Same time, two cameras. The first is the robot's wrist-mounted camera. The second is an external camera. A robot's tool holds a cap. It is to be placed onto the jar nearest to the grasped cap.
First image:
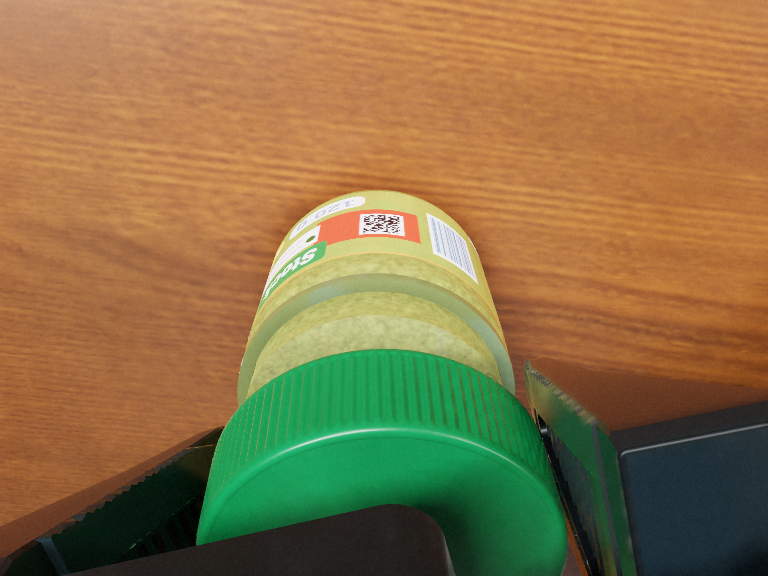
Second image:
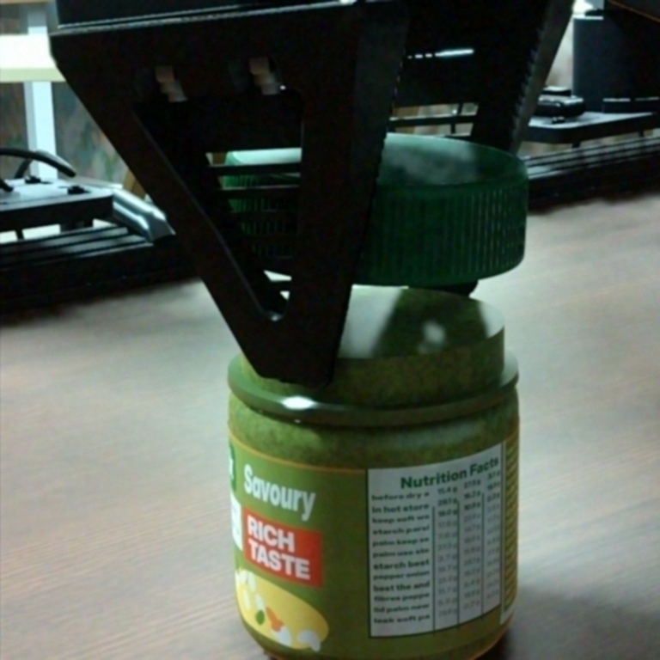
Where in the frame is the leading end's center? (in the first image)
(380, 482)
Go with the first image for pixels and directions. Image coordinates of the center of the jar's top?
(376, 432)
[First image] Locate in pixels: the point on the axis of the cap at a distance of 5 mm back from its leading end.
(381, 502)
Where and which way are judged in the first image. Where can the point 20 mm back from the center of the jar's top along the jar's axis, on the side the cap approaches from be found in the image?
(377, 497)
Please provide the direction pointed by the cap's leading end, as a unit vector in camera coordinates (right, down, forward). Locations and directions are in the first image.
[-0.03, -0.50, 0.86]
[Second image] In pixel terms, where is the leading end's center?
(373, 247)
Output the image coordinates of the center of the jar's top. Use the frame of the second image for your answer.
(372, 318)
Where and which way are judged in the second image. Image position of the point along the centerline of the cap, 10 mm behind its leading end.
(375, 202)
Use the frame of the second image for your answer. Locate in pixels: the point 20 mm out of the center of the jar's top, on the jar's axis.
(370, 229)
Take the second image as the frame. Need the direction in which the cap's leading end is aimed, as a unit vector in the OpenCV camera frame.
[-0.03, 0.96, 0.29]
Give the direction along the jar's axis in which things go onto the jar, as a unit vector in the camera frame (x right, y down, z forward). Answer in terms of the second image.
[0.02, 0.96, 0.26]
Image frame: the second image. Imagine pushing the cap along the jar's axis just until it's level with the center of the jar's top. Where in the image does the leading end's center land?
(374, 317)
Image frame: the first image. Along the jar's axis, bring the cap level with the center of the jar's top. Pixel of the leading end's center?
(379, 432)
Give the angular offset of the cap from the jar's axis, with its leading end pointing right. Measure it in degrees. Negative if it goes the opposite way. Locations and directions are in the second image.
-3
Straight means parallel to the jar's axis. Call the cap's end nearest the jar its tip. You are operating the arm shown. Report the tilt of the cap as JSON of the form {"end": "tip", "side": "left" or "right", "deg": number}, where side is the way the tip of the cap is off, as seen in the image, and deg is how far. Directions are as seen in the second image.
{"end": "tip", "side": "left", "deg": 3}
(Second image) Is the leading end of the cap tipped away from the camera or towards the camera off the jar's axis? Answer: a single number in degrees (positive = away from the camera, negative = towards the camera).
2
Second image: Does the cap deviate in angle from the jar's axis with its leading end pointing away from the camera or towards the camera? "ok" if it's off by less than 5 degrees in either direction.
ok
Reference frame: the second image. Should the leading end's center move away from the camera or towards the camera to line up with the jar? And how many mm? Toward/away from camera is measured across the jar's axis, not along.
0.5 mm towards
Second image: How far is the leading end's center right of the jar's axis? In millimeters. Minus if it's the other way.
0.5
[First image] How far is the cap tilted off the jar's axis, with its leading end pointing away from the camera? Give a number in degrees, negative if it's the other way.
-4
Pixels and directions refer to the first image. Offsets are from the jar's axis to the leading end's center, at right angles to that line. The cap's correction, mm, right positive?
-0.7 mm
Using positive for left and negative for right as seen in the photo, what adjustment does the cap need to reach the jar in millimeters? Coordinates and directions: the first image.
+0.7 mm
